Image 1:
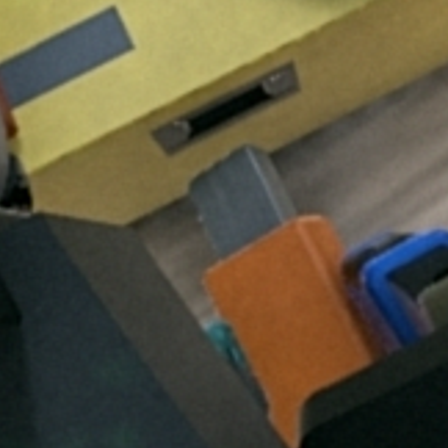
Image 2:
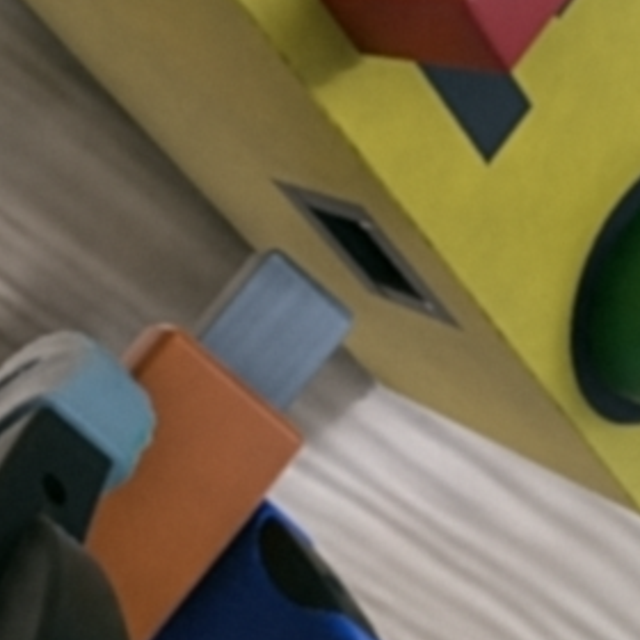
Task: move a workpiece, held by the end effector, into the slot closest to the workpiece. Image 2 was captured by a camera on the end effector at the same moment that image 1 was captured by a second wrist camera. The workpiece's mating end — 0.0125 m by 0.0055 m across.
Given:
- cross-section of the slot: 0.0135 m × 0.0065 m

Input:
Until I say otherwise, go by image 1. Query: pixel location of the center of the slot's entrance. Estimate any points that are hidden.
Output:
x=227, y=110
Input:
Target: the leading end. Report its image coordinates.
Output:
x=222, y=162
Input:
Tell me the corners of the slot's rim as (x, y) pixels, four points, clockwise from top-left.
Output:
x=180, y=124, x=267, y=81, x=273, y=97, x=189, y=138
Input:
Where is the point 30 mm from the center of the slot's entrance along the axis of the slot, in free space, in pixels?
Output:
x=315, y=283
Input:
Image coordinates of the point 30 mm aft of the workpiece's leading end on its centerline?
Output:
x=308, y=340
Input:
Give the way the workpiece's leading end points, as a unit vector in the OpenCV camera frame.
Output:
[-0.42, -0.84, 0.33]
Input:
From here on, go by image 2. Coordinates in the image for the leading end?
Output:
x=310, y=279
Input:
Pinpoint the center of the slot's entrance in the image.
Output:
x=366, y=253
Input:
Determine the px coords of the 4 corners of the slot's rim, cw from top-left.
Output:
x=310, y=207, x=358, y=223, x=421, y=298, x=372, y=280
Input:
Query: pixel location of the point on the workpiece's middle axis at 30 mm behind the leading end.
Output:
x=139, y=488
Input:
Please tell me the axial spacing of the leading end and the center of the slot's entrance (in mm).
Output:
7 mm
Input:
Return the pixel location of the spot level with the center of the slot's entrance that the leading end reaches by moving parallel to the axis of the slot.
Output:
x=347, y=231
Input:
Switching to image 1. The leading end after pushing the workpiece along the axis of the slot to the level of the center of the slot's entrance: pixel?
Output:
x=203, y=123
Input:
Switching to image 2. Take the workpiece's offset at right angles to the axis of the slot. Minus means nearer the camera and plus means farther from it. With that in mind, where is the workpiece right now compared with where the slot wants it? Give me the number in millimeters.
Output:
-3 mm
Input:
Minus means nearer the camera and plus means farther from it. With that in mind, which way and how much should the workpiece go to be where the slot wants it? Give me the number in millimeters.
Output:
+3 mm
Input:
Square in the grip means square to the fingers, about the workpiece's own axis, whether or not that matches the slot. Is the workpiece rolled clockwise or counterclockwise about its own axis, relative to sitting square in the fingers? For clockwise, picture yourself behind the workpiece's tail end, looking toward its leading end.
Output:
Counterclockwise
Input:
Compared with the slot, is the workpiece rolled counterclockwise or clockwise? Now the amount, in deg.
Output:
Counterclockwise, 27°
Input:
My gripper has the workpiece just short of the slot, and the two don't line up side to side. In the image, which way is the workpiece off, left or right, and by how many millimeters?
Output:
Left, 3 mm
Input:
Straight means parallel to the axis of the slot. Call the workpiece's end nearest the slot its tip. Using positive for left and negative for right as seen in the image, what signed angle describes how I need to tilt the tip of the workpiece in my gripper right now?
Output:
2°
